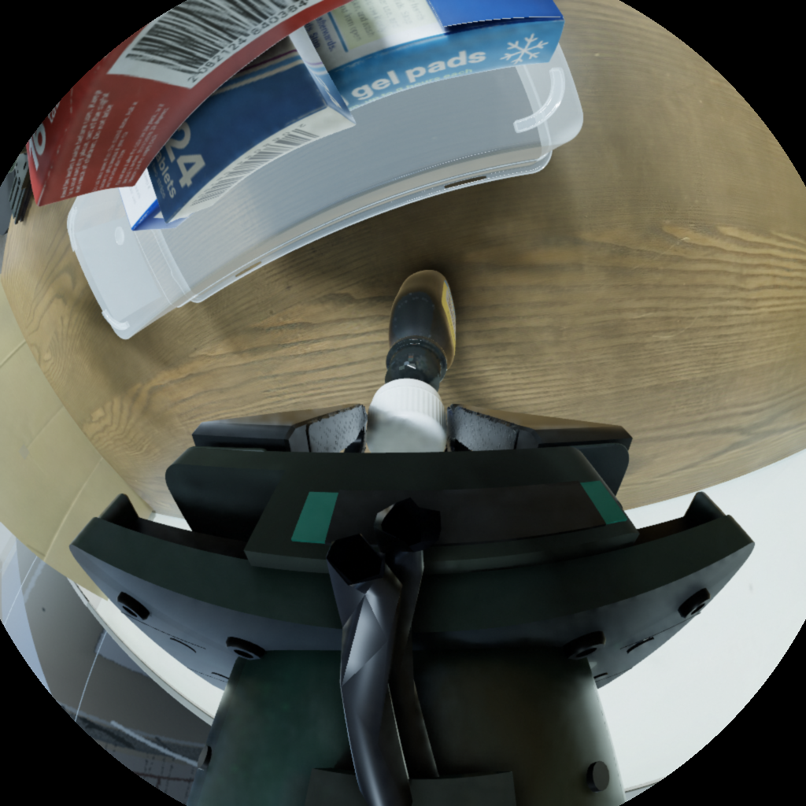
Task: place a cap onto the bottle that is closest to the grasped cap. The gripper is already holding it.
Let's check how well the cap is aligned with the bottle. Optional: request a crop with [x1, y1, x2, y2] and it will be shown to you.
[340, 350, 460, 470]
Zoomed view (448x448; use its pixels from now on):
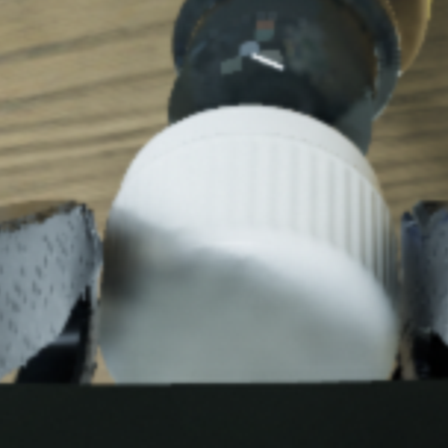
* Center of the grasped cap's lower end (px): (251, 212)
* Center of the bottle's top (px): (268, 124)
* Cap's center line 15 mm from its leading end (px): (248, 308)
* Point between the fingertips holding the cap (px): (250, 251)
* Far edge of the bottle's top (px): (250, 202)
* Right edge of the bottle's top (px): (369, 148)
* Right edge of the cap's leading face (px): (379, 232)
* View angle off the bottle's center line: 36°
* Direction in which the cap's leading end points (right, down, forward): [0.03, -0.62, 0.78]
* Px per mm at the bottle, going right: 8.6
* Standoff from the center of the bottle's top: 13 mm
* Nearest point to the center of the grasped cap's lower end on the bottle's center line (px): (251, 195)
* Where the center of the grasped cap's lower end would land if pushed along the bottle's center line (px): (267, 141)
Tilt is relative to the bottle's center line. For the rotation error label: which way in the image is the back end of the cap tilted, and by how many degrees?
Right, 7°
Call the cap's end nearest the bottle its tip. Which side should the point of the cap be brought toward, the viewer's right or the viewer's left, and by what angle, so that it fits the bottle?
The viewer's right, 7°
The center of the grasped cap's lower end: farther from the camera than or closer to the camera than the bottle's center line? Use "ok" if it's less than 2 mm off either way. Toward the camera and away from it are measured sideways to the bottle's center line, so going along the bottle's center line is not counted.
Farther
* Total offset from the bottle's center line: 2 mm
